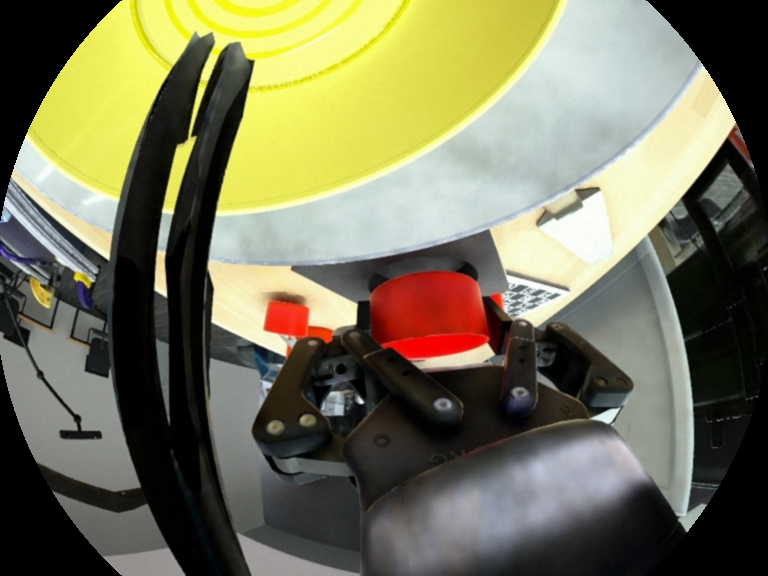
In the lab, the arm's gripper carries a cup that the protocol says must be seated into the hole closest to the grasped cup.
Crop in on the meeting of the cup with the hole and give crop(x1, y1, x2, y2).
crop(310, 170, 540, 400)
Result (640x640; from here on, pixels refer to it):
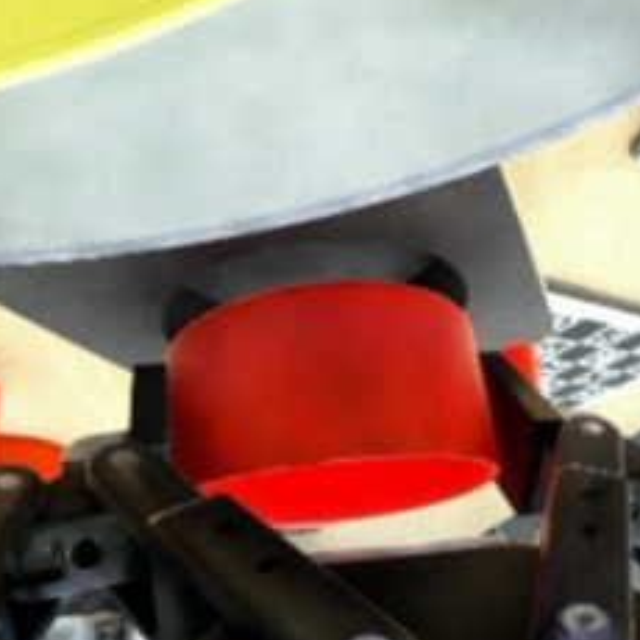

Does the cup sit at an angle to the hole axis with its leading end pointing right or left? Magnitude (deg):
1 degree left

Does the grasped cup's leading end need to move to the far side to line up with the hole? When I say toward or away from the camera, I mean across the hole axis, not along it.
Yes
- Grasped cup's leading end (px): (317, 346)
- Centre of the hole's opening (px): (315, 320)
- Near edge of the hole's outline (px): (306, 241)
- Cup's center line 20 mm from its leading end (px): (327, 429)
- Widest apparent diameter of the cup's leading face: 299 px
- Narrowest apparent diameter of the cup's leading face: 115 px
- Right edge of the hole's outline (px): (467, 303)
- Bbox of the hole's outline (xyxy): [160, 239, 468, 375]
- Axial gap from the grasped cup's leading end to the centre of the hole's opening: 11.1 mm
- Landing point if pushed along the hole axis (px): (313, 303)
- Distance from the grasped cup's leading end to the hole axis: 9.7 mm
